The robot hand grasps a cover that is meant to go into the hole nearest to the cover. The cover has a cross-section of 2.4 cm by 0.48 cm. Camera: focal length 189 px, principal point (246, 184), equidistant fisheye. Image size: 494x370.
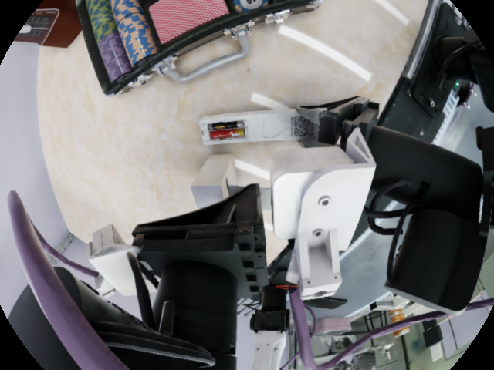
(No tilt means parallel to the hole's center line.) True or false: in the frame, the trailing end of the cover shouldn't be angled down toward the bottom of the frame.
True
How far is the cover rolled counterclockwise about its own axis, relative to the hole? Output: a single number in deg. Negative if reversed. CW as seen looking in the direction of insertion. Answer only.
-21
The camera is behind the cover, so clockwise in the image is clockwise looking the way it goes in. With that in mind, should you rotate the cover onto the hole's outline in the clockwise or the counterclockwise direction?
Rotate it in the counterclockwise direction.
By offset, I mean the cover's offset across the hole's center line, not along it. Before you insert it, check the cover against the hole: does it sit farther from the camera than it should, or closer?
Closer
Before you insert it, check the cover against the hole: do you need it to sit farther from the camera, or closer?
Farther
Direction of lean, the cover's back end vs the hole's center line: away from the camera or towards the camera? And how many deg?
towards, 11°
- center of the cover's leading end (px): (229, 195)
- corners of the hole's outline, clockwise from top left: (226, 176), (230, 194), (229, 198), (225, 179)
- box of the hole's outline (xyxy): [225, 176, 230, 198]
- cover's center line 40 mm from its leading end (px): (263, 198)
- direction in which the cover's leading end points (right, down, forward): [-0.94, -0.07, 0.34]
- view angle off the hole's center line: 76°
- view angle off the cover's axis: 65°
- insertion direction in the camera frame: [-0.99, 0.03, 0.15]
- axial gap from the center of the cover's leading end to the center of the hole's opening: 6 mm
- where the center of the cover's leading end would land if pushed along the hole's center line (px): (224, 195)
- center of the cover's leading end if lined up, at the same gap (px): (232, 187)
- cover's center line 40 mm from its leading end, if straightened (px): (265, 194)
